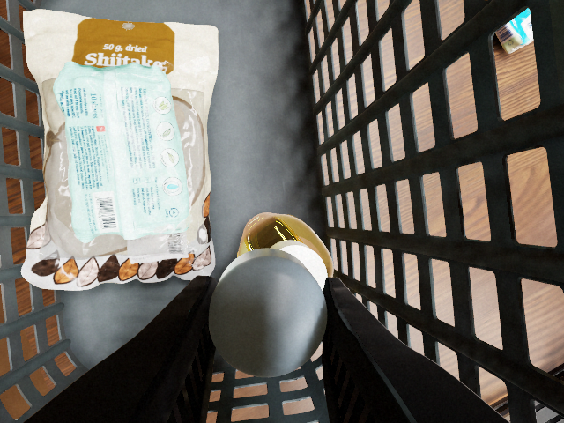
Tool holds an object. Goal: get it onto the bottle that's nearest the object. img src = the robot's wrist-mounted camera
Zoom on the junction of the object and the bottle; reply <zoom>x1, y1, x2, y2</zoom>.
<zoom>160, 180, 400, 420</zoom>
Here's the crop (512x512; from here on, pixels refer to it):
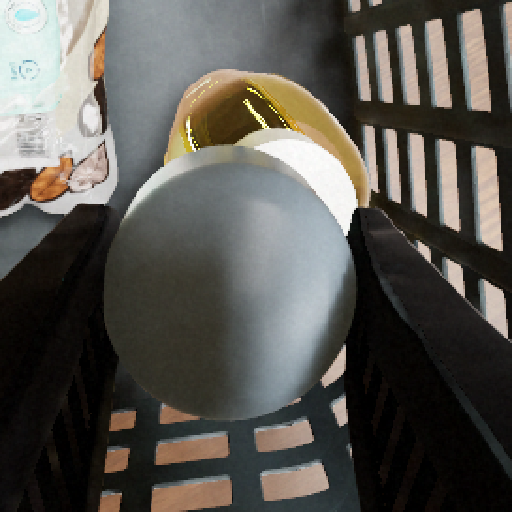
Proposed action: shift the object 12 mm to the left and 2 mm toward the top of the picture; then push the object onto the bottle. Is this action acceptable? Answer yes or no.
No. That move goes the wrong way. Move the object 12 mm to the right and 2 mm toward the top of the picture. Then guide it straight on.
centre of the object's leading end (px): [226, 251]
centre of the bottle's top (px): [287, 210]
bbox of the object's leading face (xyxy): [119, 145, 331, 358]
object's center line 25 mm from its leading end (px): [232, 303]
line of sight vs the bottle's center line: 13 degrees
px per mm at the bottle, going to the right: 5.1
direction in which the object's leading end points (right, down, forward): [-0.08, 0.02, 1.00]
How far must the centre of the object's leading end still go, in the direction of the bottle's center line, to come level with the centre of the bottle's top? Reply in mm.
Unclear from nearly end-on: probably 13 to 27 mm. A side view would help.
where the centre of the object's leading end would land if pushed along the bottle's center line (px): [223, 220]
